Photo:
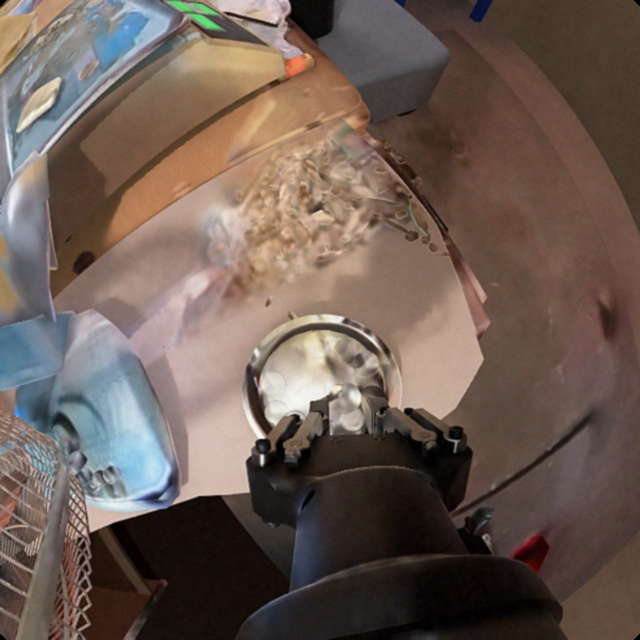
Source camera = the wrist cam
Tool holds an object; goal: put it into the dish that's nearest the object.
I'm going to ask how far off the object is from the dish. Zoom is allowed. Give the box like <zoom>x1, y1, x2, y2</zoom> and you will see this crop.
<zoom>130, 230, 460, 560</zoom>
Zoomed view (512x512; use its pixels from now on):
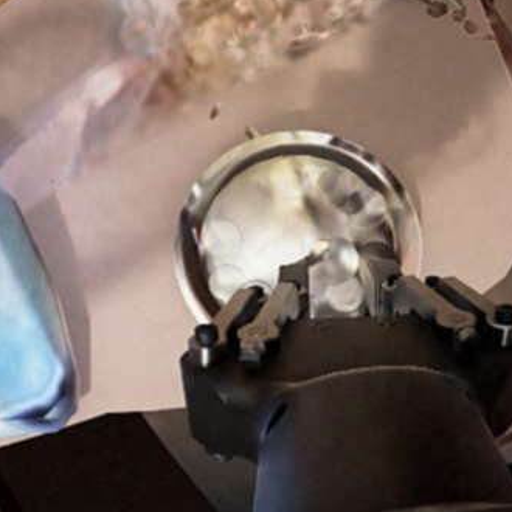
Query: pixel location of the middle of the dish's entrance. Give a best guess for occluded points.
(298, 257)
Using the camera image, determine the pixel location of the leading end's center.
(332, 260)
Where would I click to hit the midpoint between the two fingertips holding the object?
(332, 259)
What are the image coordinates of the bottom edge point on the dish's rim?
(297, 362)
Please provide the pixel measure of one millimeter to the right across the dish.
1.7
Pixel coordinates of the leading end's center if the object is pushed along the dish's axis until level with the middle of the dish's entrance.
(326, 238)
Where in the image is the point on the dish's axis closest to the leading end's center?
(298, 283)
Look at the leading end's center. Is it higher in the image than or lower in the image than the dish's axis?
higher
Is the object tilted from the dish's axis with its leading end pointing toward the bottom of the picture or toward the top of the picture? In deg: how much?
Unclear from this view: somewhere between 27 deg up and 8 deg down. I'd look again from closer, or from another side.
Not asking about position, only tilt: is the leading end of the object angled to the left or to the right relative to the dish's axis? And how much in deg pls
Hard to tell from this view: probably between 9 deg left and 26 deg right. I'd look again from closer, or from another side.
